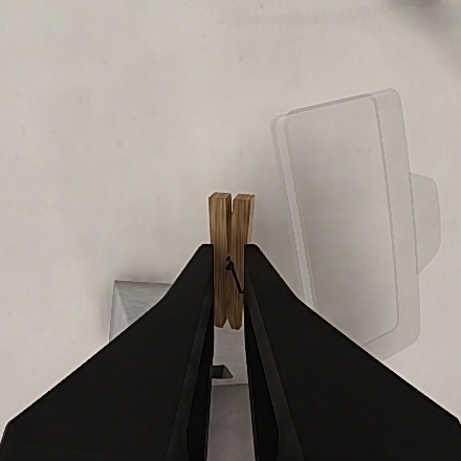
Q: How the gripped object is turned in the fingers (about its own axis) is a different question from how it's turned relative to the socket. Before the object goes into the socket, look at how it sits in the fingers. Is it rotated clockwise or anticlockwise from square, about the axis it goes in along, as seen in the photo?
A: It's rotated clockwise from square.

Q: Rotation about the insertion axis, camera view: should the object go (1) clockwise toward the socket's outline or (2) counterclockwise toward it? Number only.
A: 2

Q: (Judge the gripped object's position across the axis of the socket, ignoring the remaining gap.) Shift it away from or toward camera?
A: Away

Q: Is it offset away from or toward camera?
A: Toward

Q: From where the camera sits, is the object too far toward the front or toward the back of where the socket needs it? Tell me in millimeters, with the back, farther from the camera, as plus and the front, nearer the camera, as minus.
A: -2 mm

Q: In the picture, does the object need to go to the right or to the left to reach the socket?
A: It needs to go to the left.

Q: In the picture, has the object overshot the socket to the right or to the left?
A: It has overshot to the right.

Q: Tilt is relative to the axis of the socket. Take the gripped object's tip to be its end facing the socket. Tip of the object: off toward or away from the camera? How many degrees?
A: Away, 7°

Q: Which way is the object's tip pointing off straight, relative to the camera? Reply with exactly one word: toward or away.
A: away

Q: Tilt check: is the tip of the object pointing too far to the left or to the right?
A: right

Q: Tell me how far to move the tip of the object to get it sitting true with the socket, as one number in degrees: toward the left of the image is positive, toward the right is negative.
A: 7°
